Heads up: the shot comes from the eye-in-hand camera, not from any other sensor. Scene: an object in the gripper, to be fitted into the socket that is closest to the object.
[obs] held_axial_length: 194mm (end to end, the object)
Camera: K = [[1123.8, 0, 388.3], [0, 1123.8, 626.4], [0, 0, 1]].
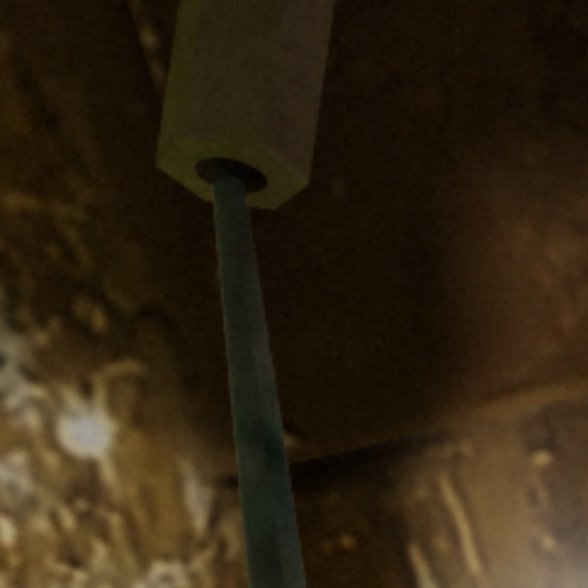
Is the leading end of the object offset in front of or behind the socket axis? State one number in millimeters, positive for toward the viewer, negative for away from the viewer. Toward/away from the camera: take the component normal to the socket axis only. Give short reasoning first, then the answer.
Leading end at (228, 185), socket at (231, 175)
Gap along the axis ≈ 2.1 mm
Pushed straight in, it lands at (230, 167)
Its miss has a component of 8.3 px toward the viewer
Scale that way ≈ 4.03 px/mm
Offset = 8.3 / 4.03 = 2.1 mm
Answer: 2.1
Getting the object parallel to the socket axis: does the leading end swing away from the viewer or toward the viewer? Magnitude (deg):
9° toward
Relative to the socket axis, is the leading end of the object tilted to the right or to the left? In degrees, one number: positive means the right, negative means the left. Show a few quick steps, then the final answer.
Leading end at (228, 185)
30 mm back along its center line: (260, 446)
If it were straight, that would be at (188, 453)
The difference has a component of 69.1 px to the right
At about 9.56 px/mm, that's 69.1 / 9.56 = 7.2 mm
Its back end leans asin(7.2 / 30) = 14° that way, so its leading end points to the left
Answer: -14
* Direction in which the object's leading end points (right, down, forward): [-0.14, -0.98, 0.16]
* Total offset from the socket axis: 2.1 mm
